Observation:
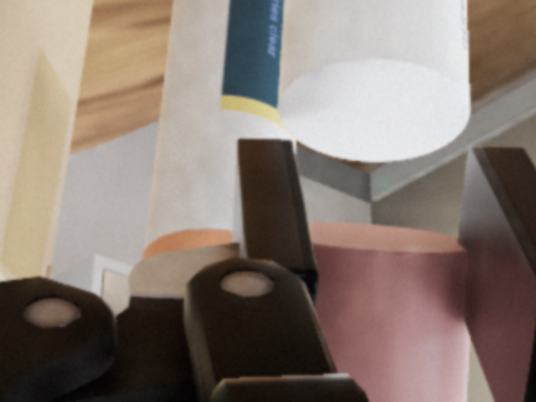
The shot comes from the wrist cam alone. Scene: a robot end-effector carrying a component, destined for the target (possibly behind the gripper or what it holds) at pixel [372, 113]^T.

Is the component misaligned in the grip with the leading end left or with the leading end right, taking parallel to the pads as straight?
right

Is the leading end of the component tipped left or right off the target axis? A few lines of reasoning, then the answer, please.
Leading end at (368, 235)
10 mm back along its center line: (363, 311)
If it were straight, that would be at (367, 305)
The difference has a component of 3.9 px left
At about 7.82 px/mm, that's 3.9 / 7.82 = 0.5 mm
Its tail end leans asin(0.5 / 10) = 3° that way, so its leading end points right
Final answer: right

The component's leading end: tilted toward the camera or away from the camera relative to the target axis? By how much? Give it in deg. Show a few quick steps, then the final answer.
If it were straight, the component would be seen about 62° from end-on
It's seen about 97° from end-on
Its tail end leans 97 - 62 = 35° away from the camera, so its leading end points toward the camera
Final answer: toward, 35 degrees

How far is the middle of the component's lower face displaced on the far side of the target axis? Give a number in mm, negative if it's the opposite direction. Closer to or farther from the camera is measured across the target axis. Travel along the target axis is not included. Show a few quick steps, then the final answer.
Leading end at (368, 235), target at (372, 113)
Gap along the axis ≈ 20.9 mm
Pushed straight on, it lands at (370, 103)
Its miss has a component of 10.8 px toward the camera
Scale that way ≈ 3.88 px/mm
Offset = 10.8 / 3.88 = 2.8 mm
Final answer: -2.8
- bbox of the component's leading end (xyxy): [263, 221, 475, 252]
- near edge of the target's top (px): (373, 58)
